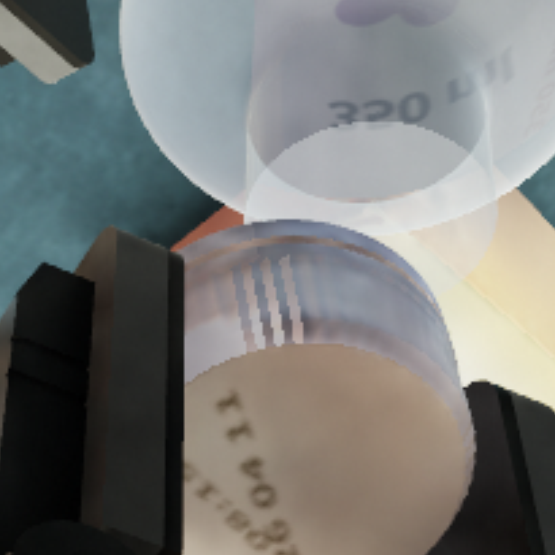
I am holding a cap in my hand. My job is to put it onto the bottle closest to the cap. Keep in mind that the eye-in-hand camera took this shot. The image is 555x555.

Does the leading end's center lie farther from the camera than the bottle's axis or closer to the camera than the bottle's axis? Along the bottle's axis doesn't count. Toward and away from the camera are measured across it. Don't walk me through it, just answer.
farther
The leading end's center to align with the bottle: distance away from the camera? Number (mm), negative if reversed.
-2
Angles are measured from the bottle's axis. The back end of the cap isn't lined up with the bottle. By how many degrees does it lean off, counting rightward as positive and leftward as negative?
+8°
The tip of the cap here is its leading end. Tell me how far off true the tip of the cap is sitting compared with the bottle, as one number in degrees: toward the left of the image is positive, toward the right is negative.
8°
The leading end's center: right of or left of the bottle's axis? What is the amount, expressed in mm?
10 mm left
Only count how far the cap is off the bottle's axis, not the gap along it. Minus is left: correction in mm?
10 mm
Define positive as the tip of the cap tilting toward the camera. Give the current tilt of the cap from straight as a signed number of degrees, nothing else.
-9
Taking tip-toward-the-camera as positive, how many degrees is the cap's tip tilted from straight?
-9 degrees
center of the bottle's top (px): (369, 221)
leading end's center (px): (272, 368)
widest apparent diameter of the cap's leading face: 350 px
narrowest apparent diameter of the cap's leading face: 282 px
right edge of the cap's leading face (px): (447, 348)
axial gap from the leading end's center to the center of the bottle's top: 19 mm
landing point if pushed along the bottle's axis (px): (270, 243)
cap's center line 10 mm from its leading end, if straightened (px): (274, 444)
